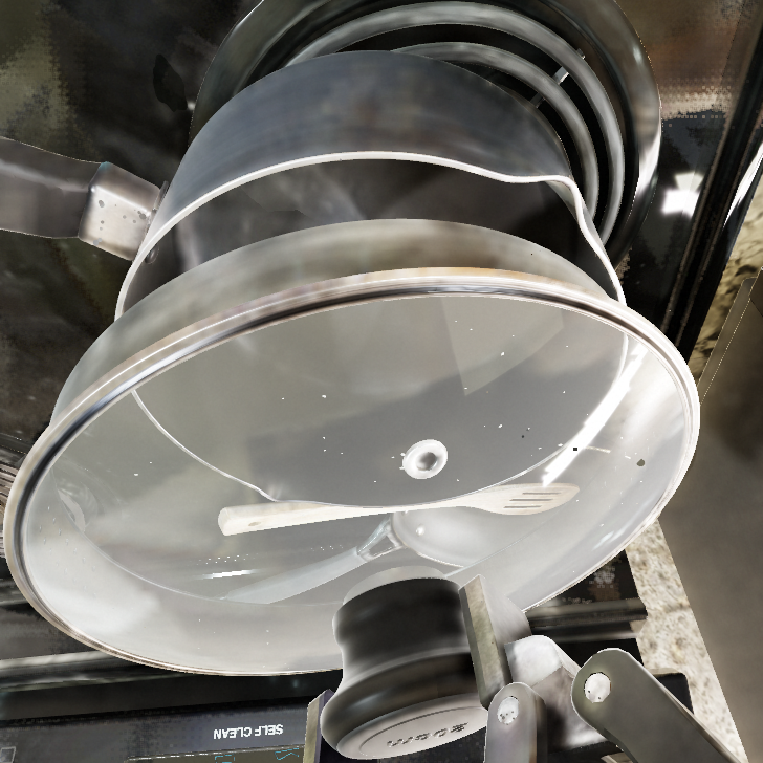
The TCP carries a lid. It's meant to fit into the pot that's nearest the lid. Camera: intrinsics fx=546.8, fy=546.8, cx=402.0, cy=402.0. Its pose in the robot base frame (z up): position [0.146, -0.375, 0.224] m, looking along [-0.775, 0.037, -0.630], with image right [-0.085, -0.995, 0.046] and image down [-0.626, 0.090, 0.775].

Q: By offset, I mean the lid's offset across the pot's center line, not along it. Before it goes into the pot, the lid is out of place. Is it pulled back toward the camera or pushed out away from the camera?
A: Pulled back
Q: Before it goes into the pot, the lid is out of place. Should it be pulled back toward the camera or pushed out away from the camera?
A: Pushed out
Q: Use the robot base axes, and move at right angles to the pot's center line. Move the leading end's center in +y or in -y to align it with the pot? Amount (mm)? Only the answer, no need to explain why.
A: -y, 3.3 mm
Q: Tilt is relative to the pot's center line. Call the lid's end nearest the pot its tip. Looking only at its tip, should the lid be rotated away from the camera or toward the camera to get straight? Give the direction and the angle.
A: Toward the camera, 4°
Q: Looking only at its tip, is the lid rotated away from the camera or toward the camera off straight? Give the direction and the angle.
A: Away from the camera, 4°
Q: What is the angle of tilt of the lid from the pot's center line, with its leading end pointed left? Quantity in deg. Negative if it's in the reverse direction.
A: 10
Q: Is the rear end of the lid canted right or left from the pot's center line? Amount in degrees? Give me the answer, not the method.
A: Right, 10°
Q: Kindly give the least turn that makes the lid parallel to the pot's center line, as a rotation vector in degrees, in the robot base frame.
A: [-10, -3, 0]
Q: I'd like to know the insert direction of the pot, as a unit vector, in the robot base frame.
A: [0.00, 0.00, -1.00]
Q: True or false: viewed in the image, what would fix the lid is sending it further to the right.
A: True
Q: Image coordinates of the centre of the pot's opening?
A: x=379, y=387
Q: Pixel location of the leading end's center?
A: x=370, y=474
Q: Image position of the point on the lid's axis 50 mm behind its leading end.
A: x=399, y=610
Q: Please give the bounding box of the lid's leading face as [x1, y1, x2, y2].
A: [50, 220, 634, 601]
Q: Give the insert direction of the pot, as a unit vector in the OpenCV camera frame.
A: [-0.05, -0.77, 0.63]
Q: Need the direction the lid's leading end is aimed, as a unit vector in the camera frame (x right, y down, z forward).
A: [-0.22, -0.72, 0.66]
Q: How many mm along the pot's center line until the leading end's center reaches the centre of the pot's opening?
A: 48.0 mm
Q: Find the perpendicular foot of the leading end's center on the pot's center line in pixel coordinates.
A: x=381, y=485
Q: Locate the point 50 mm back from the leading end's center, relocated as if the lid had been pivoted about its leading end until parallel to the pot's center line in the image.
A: x=371, y=617
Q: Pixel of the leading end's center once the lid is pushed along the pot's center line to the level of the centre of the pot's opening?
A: x=369, y=374
